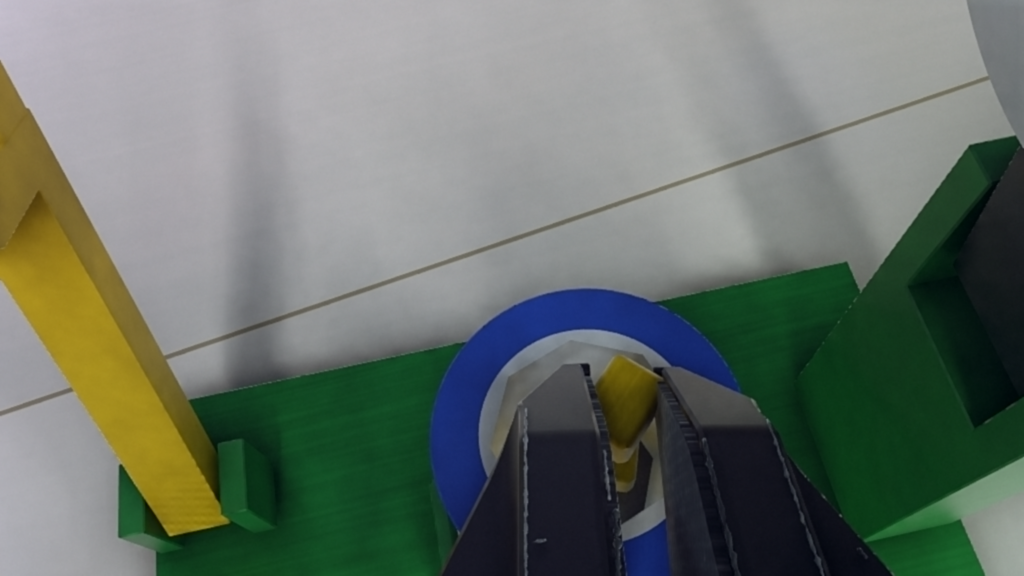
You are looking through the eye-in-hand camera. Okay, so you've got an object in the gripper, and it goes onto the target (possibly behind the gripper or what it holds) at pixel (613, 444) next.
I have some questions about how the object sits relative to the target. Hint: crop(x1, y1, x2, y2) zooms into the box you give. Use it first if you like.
crop(530, 350, 720, 540)
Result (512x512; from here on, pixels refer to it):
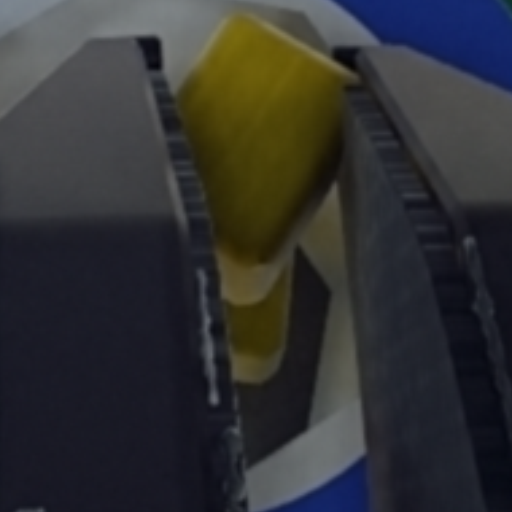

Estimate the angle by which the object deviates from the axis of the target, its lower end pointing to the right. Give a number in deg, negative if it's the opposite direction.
0

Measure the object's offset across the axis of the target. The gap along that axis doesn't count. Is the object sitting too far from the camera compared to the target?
No

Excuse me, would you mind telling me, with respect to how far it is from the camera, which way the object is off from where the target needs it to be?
Too near the camera

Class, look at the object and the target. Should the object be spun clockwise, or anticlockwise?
anticlockwise

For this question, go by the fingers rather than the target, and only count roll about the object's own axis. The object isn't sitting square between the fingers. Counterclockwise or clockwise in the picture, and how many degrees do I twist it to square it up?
Counterclockwise, 34°

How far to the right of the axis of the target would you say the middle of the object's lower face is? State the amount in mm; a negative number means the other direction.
0.0
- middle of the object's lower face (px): [238, 185]
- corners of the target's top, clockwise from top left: [165, 155], [302, 173], [286, 360], [143, 340]
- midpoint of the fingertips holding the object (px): [245, 92]
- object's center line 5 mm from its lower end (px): [244, 152]
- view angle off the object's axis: 18°
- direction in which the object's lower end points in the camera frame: [0.05, 0.44, 0.89]
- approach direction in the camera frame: [0.06, 0.44, 0.90]

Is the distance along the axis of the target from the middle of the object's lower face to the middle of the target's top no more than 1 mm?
no
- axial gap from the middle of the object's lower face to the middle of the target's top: 20.4 mm
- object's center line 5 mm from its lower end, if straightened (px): [244, 153]
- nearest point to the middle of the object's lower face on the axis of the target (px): [246, 144]
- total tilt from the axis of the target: 0°
